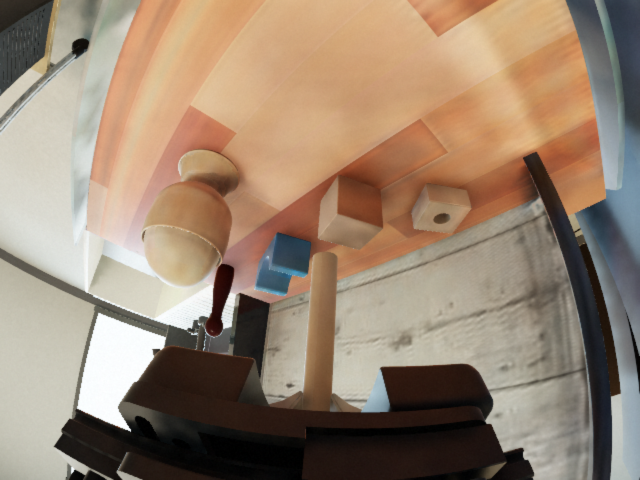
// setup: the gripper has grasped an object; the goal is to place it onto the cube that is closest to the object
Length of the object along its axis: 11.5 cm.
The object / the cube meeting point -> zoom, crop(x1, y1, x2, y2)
crop(260, 170, 440, 350)
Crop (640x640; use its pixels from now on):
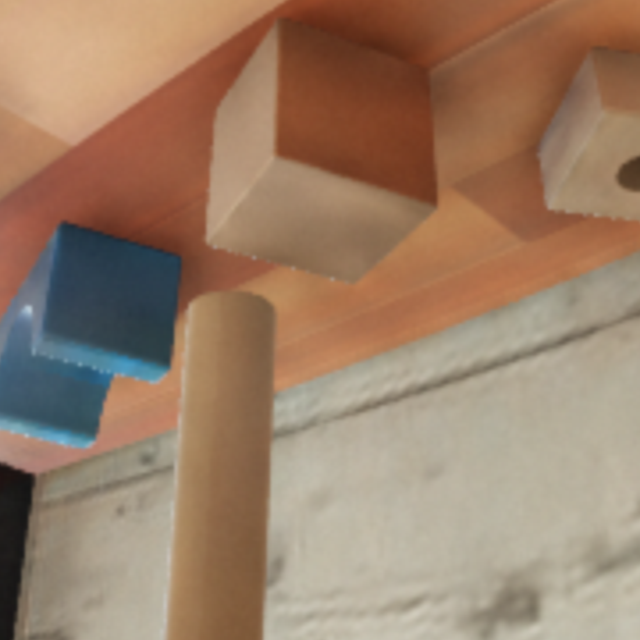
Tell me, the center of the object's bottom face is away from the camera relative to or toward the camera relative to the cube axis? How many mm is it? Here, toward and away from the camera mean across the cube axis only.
Away, 16.8 mm
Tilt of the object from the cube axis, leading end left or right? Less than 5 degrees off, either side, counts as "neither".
neither
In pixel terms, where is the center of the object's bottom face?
(232, 309)
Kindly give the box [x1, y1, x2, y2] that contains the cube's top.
[202, 155, 441, 287]
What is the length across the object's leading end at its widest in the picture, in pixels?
89 px
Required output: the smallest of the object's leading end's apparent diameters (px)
40 px
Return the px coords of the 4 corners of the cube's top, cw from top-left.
(274, 155), (441, 208), (355, 287), (202, 245)
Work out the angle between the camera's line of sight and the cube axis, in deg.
57 degrees
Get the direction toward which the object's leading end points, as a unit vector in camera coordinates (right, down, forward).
[0.05, -0.86, 0.50]
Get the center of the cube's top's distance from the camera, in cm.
17.1 cm
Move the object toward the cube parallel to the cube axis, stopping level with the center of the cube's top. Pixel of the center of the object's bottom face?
(234, 276)
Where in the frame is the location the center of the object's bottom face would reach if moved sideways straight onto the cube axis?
(318, 262)
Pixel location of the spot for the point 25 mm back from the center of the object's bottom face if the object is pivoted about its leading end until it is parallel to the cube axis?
(223, 444)
